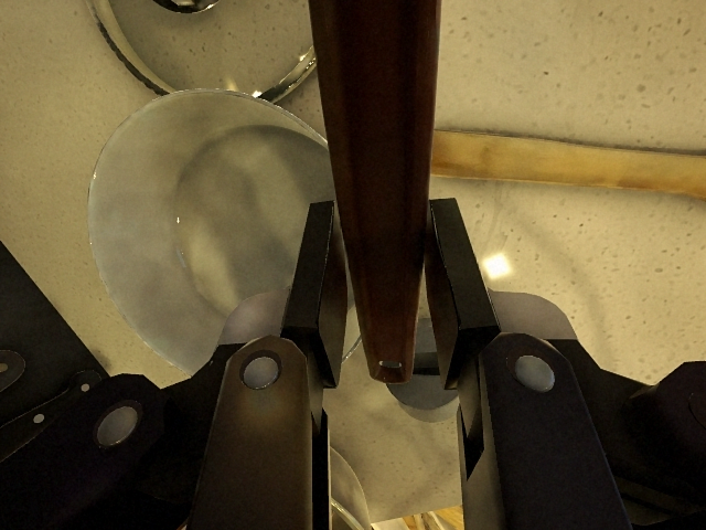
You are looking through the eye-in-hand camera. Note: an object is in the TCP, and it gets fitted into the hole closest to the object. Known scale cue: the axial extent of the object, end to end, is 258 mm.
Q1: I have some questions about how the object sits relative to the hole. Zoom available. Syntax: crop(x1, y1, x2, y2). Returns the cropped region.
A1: crop(310, 270, 480, 440)
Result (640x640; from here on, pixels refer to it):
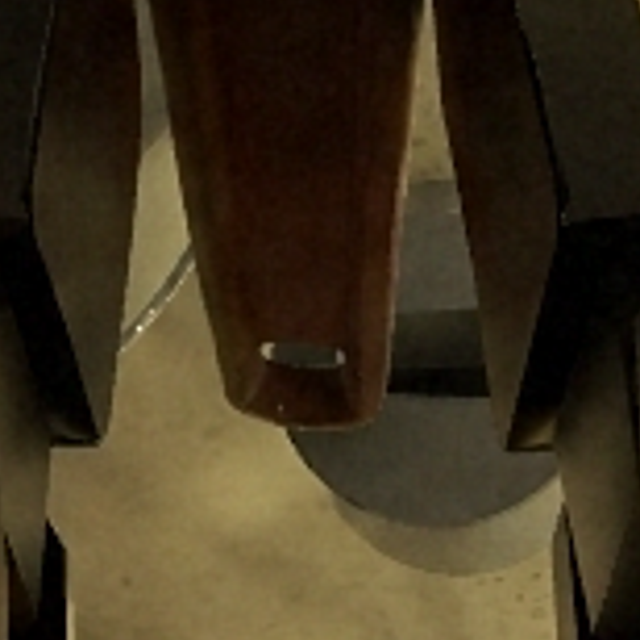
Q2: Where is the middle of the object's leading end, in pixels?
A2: (304, 405)
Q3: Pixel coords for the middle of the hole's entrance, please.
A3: (428, 355)
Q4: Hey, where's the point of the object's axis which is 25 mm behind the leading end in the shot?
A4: (302, 333)
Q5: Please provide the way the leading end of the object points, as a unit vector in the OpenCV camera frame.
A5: [0.10, 0.61, 0.79]
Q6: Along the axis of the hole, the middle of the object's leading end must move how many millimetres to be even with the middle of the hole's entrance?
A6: 14.3 mm
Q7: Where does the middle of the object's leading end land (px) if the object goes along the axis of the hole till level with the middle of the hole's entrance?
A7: (324, 439)
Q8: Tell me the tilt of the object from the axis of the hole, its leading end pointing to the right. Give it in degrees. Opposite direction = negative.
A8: -10
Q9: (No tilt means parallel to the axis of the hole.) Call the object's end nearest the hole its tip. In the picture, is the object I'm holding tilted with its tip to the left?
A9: Yes
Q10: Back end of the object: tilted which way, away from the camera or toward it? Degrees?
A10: Toward the camera, 4°
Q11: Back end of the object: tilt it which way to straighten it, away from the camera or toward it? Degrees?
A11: Away from the camera, 4°
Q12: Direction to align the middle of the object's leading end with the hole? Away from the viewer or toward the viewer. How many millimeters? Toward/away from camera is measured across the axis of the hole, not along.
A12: Away, 5.1 mm
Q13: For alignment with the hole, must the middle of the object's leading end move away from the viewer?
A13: Yes
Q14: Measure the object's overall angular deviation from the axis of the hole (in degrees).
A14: 10°
